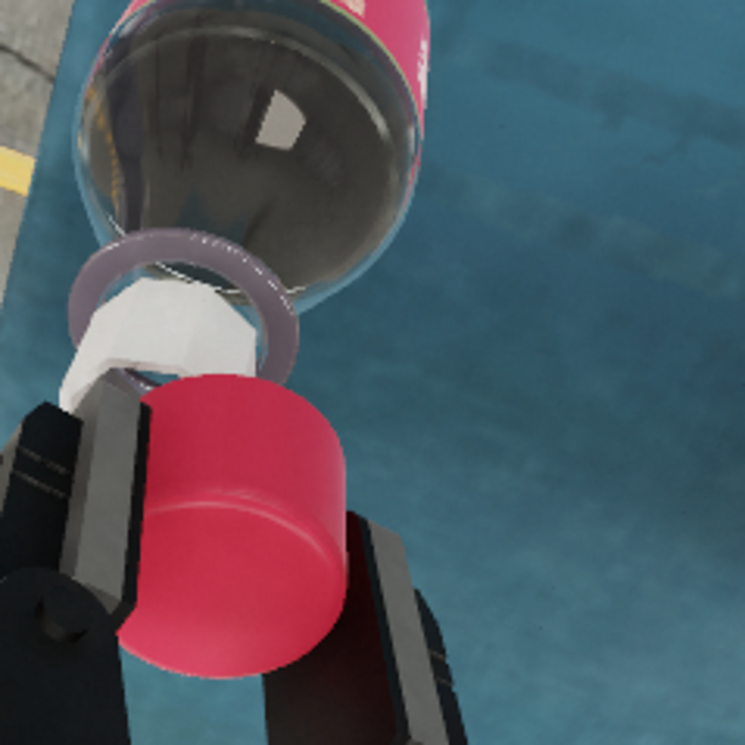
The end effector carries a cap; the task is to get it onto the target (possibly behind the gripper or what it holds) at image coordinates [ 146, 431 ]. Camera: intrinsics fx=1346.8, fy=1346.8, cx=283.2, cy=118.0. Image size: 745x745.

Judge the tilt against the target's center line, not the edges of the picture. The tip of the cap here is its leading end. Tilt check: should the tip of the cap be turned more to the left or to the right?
right

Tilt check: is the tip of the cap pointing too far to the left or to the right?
left

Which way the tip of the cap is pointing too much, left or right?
It points too much to the left.

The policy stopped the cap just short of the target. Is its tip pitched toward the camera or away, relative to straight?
Its tip is pitched away from the camera.

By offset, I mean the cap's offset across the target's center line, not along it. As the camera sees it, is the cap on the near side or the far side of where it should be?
the near side

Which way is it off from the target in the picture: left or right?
Right

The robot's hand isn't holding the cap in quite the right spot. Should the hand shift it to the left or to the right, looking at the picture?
It should shift it to the left.
